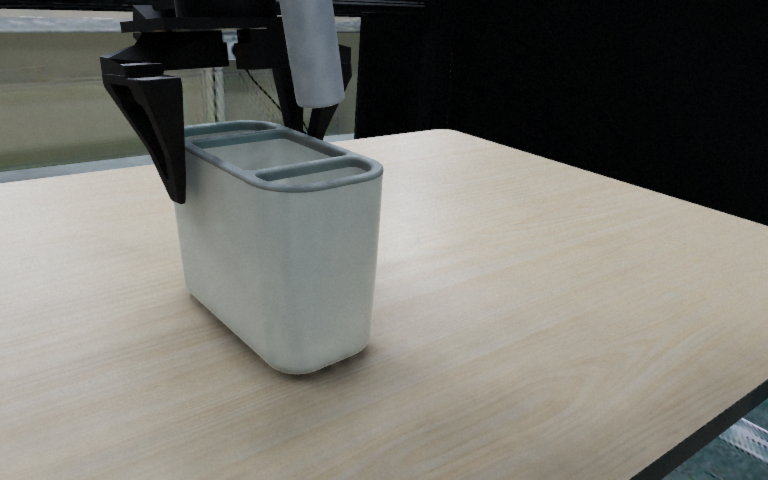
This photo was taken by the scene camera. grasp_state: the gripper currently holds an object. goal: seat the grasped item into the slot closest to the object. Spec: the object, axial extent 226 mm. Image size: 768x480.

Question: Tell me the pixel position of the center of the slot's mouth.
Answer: x=321, y=170
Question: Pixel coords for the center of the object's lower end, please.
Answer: x=321, y=102
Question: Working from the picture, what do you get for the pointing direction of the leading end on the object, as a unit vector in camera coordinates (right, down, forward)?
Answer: [0.10, 0.89, 0.45]
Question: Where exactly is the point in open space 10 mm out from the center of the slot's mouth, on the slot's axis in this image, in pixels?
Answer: x=321, y=152
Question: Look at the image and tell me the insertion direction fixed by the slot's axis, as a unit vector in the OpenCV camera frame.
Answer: [-0.05, 0.92, 0.39]
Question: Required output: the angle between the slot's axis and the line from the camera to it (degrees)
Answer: 73
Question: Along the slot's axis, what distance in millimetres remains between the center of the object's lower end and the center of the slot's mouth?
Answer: 35.6 mm
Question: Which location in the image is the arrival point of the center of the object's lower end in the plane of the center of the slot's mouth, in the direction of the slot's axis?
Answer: x=320, y=170
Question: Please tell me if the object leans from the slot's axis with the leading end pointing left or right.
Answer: right
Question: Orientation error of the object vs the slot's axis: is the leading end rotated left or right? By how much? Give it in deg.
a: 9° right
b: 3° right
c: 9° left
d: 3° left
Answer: a
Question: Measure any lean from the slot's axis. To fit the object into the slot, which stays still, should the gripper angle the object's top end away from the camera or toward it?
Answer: Angle the top end 3 degrees away from the camera.
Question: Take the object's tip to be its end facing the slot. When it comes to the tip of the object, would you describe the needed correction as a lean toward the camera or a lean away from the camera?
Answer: Toward
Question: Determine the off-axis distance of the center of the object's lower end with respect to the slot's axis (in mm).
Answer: 0.5
